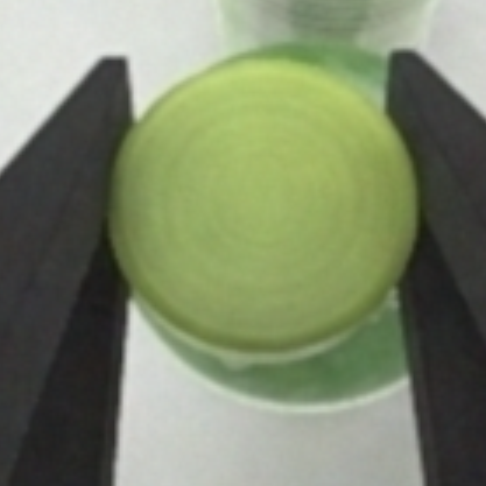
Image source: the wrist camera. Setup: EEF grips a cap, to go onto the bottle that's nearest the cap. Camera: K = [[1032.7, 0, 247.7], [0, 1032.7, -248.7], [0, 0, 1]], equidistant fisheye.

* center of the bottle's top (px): (314, 164)
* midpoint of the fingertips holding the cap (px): (259, 94)
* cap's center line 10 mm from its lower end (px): (262, 202)
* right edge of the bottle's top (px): (422, 160)
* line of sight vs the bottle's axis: 12°
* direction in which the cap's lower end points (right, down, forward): [0.02, 0.60, 0.80]
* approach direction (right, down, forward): [0.02, 0.57, 0.82]

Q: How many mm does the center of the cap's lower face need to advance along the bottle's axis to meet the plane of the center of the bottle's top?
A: Hard to tell when looking along the axis: probably 11 to 25 mm. A side view would settle it.

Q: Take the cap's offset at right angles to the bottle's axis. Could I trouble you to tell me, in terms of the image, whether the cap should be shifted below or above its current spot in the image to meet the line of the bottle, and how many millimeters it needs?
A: Above, 9 mm

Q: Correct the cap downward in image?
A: No
